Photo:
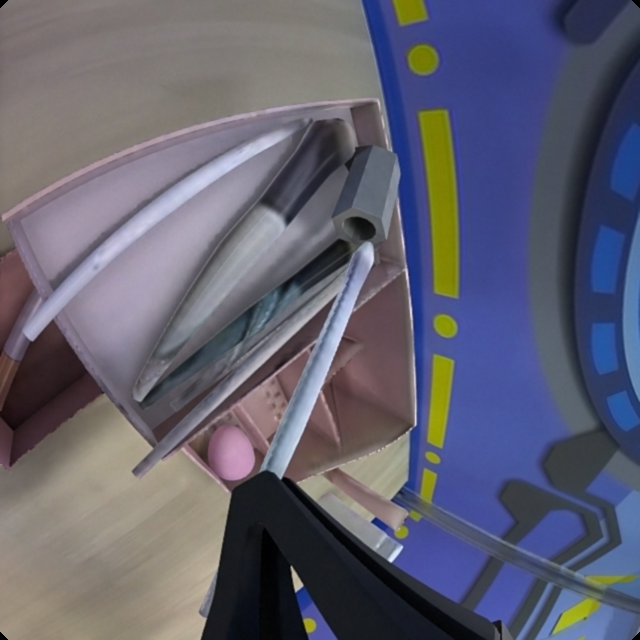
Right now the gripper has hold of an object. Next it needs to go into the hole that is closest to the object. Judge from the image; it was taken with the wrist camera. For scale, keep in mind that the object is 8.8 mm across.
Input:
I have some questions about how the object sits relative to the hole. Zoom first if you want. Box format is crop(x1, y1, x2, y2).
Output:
crop(260, 190, 410, 340)
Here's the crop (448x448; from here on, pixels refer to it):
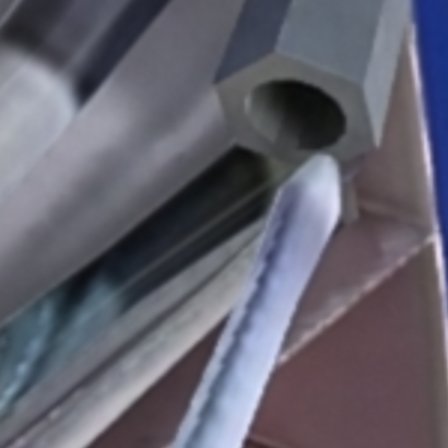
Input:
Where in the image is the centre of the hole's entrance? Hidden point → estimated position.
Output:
(295,116)
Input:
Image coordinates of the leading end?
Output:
(324,164)
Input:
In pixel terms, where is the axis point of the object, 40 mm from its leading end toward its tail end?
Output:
(225,402)
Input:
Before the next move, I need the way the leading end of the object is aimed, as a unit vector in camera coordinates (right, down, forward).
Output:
[0.37, -0.82, 0.44]
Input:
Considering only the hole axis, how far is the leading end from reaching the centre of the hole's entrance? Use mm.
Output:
3 mm
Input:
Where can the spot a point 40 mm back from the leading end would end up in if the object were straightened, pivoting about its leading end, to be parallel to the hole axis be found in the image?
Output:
(253,422)
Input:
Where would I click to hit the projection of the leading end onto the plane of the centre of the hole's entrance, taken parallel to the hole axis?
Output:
(329,147)
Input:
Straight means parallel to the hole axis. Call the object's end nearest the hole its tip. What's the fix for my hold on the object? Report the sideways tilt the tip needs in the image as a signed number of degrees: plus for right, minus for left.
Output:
-6°
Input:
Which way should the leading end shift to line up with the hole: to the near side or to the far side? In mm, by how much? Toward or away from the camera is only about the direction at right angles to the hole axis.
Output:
Near side, 4 mm
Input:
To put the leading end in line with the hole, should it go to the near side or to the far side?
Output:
Near side
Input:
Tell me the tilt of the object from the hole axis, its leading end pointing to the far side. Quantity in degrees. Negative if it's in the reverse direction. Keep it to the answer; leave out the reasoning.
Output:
4
